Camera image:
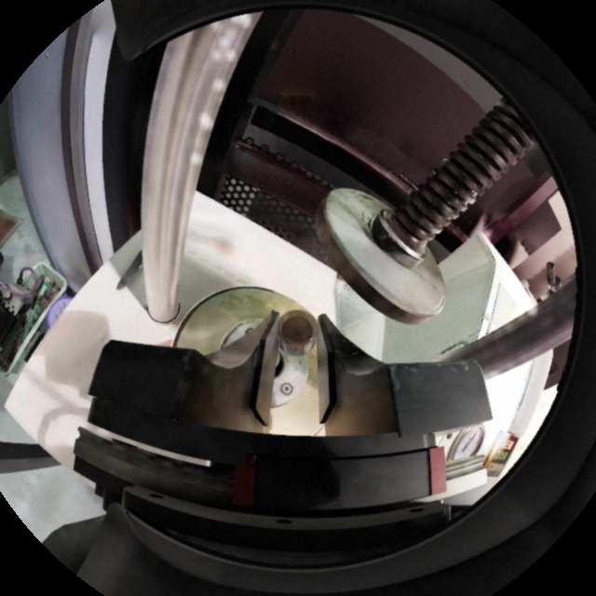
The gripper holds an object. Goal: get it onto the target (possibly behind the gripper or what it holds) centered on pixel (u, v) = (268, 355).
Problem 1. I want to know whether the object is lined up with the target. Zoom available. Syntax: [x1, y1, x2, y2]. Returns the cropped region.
[240, 300, 340, 400]
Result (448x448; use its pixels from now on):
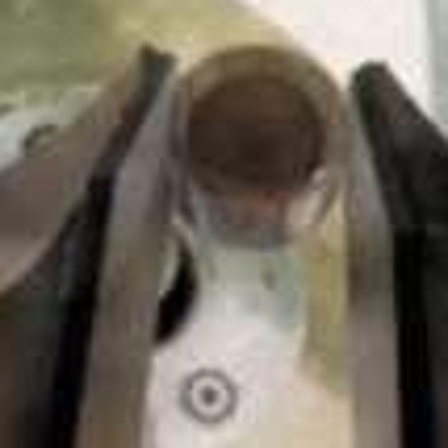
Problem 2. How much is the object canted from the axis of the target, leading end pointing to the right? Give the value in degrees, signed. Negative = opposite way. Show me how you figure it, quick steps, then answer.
Leading end at [254, 174]
10 mm back along its center line: [255, 142]
If it were straight, that would be at [285, 148]
The difference has a component of 28.1 px to the left
At about 6.7 px/mm, that's 28.1 / 6.7 = 4.2 mm
Its tail end leans asin(4.2 / 10) = 25° that way, so its leading end points to the right
So: 25
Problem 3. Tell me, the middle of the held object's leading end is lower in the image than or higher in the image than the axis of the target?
higher
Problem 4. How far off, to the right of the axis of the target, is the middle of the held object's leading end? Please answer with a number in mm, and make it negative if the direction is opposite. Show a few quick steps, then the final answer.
Leading end at [254, 174], target at [127, 249]
Gap along the axis ≈ 28.0 mm
Pushed straight on, it lands at [180, 236]
Its miss has a component of 52.2 px to the right
Scale that way ≈ 5.82 px/mm
Offset = 52.2 / 5.82 = 9.0 mm
So: 9.0
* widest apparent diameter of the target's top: 114 px
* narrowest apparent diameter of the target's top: 100 px
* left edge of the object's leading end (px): [168, 175]
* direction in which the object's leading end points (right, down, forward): [-0.02, 0.59, 0.81]
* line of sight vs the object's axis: 26 deg
